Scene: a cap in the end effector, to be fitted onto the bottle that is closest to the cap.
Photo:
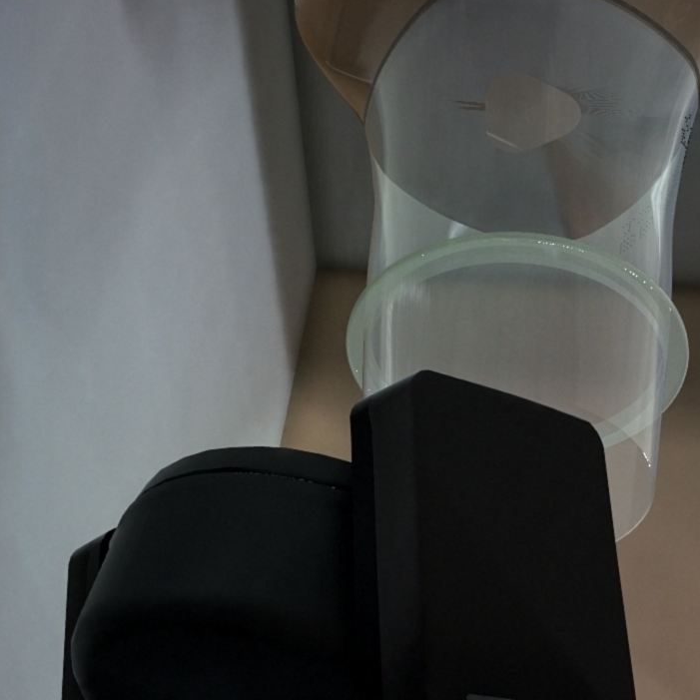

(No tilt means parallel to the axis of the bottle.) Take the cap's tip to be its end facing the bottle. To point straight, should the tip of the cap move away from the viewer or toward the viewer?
toward
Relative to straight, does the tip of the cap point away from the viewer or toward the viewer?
away
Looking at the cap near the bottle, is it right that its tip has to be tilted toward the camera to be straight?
Yes
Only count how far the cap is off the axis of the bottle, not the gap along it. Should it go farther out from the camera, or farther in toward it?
Farther out from the camera, 9.0 mm.
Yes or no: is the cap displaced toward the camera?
Yes
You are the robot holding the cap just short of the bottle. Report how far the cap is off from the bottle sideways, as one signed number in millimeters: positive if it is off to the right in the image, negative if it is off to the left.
-15.3 mm
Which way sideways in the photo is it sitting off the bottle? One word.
left
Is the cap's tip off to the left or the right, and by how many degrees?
The right, 11°
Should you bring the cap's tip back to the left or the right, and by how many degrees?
The left, 11°
